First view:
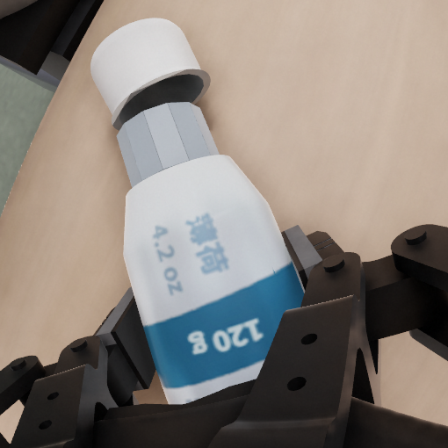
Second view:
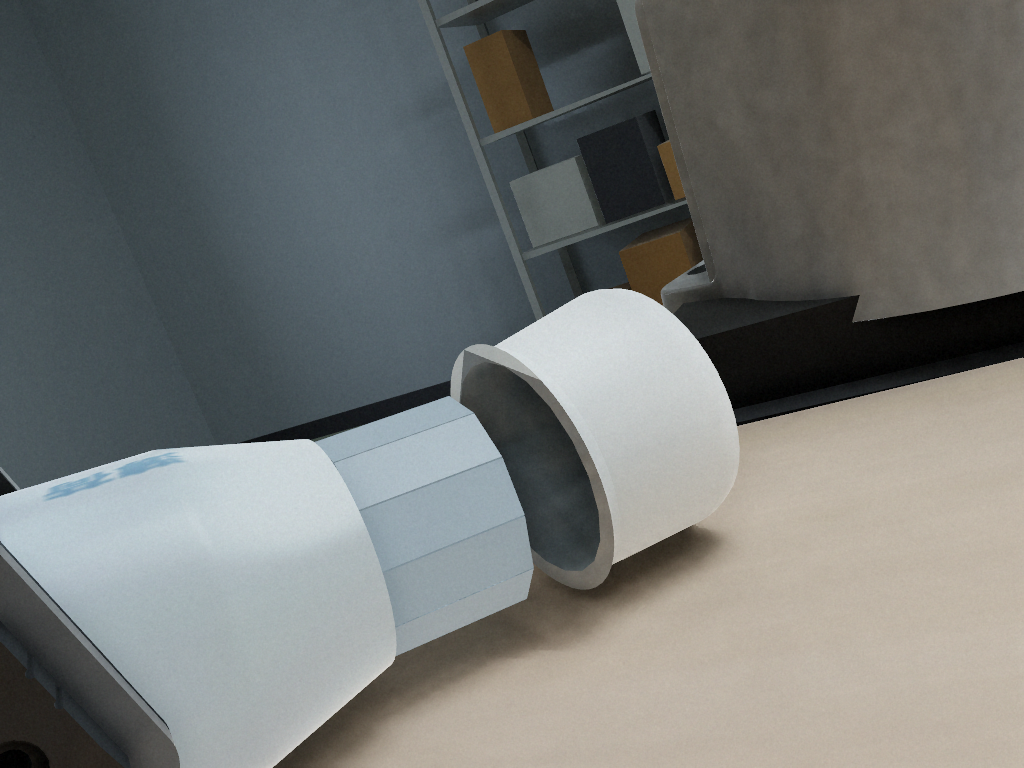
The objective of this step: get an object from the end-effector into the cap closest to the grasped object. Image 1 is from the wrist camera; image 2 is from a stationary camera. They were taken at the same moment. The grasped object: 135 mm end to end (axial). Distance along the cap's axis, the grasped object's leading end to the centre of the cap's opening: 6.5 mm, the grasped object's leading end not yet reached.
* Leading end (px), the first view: (159, 126)
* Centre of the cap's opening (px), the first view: (162, 103)
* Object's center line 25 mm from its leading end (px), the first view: (181, 188)
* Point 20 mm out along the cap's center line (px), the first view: (186, 150)
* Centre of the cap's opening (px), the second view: (525, 468)
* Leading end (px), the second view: (479, 499)
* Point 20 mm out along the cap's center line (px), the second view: (411, 530)
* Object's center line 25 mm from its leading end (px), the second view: (322, 559)
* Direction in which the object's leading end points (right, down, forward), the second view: [0.87, -0.29, 0.39]
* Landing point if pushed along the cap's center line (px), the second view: (514, 480)
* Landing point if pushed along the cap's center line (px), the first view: (152, 111)
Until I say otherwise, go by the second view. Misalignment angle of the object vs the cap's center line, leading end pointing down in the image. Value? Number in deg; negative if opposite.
7
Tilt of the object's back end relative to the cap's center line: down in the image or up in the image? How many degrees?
Up, 7 degrees
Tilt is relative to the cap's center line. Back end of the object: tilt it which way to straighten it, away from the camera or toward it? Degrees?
Toward the camera, 3°
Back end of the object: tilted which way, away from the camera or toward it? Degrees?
Away from the camera, 3°
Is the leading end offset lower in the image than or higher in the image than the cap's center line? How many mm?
Lower, 1 mm
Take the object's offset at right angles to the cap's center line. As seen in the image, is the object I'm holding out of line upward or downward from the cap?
downward
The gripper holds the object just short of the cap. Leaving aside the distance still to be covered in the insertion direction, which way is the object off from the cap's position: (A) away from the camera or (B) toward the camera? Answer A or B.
A
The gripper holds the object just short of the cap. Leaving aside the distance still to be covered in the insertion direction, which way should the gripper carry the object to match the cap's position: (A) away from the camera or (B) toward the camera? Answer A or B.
B
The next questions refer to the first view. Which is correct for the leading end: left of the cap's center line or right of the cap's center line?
Left
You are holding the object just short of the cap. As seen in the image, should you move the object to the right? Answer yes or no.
Yes
